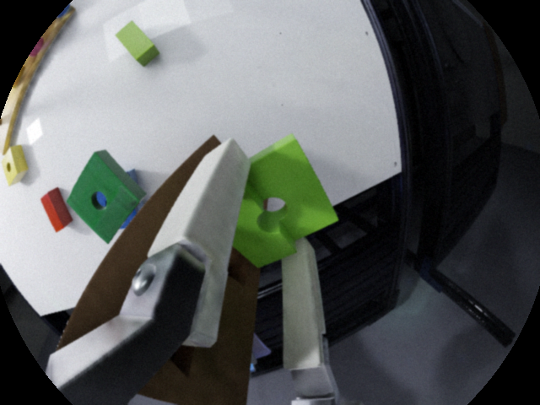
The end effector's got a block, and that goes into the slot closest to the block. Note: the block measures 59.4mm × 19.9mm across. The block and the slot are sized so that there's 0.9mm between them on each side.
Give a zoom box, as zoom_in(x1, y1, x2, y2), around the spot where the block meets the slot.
zoom_in(110, 110, 340, 340)
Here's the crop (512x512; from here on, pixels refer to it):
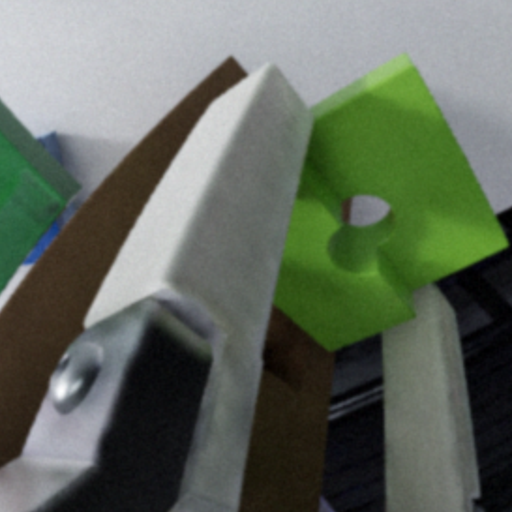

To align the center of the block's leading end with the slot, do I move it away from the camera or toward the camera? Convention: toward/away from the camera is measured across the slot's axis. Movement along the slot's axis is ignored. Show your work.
Leading end at (269, 270), slot at (232, 306)
Gap along the axis ≈ 10.8 mm
Pushed straight in, it lands at (243, 284)
Its miss has a component of 20.6 px away from the camera
Scale that way ≈ 2.32 px/mm
Offset = 20.6 / 2.32 = 8.9 mm
Final answer: toward

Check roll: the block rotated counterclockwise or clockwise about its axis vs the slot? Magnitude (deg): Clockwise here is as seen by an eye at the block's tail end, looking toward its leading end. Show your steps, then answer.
Across its leading end, its midline runs from (196, 195) to (329, 327)
Matched to the slot, that would run from (197, 192) to (329, 330)
So it's rolled about 3° counterclockwise
Final answer: counterclockwise, 3°

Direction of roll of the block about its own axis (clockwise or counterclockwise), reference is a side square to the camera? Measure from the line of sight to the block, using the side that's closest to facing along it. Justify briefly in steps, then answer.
Across its leading end, its midline runs from (196, 195) to (329, 327)
Square to the camera, that would run from (224, 175) to (318, 363)
So it's rolled about 35° counterclockwise
Final answer: counterclockwise

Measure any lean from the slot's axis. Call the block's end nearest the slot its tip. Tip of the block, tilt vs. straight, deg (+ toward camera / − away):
6°

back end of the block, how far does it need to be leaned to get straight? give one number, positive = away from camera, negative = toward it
-6°

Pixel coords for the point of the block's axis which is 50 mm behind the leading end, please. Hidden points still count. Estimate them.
(433, 187)

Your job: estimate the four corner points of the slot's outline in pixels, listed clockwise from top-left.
(164, 207), (309, 335), (300, 392), (129, 261)

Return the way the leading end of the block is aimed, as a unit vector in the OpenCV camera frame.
[-0.85, 0.44, 0.28]
